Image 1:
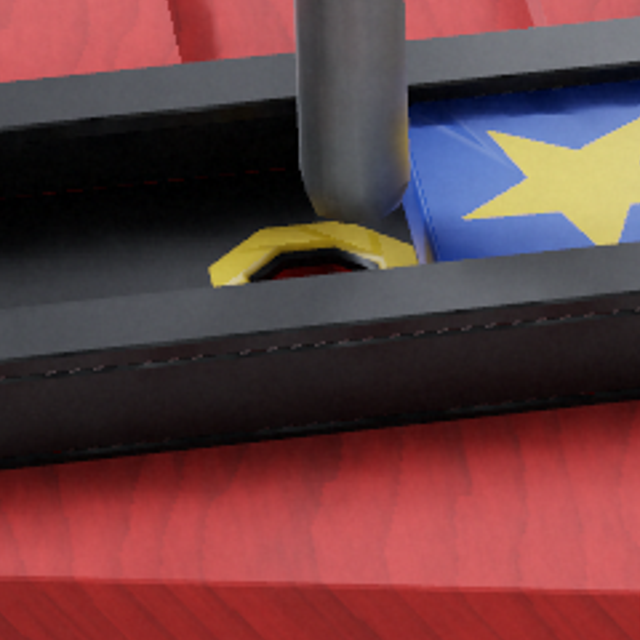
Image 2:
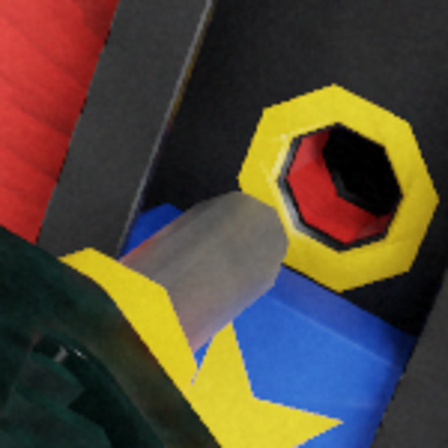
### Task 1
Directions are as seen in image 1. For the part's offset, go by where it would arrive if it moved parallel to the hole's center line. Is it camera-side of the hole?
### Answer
Yes.
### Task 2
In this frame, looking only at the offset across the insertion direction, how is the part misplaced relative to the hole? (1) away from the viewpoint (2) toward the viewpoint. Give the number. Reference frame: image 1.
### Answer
2
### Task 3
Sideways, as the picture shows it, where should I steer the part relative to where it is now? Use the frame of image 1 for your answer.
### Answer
Further left
